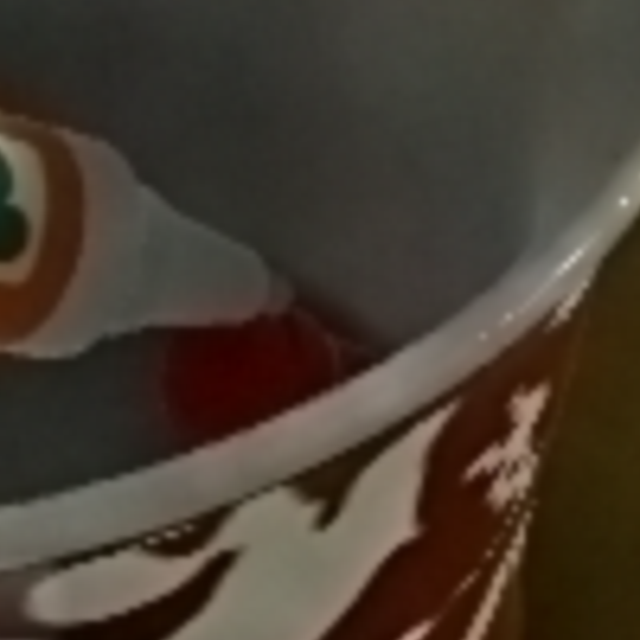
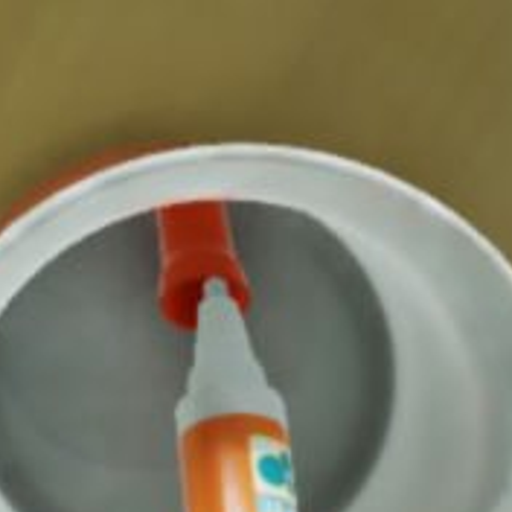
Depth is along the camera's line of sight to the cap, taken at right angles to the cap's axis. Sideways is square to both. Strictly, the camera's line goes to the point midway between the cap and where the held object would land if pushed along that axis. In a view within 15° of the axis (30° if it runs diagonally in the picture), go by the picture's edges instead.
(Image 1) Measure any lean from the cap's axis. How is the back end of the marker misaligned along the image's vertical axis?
Tilted down
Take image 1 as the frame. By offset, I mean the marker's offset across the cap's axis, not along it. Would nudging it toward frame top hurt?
Yes
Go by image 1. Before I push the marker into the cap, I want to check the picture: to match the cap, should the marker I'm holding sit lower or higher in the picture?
lower
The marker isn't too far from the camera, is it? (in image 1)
No, it isn't.
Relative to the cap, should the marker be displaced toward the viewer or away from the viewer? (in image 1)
Away from the viewer
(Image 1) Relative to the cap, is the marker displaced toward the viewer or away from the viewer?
Toward the viewer
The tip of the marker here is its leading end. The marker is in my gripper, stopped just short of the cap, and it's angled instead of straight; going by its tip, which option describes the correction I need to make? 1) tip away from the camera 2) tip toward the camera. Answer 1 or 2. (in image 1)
1
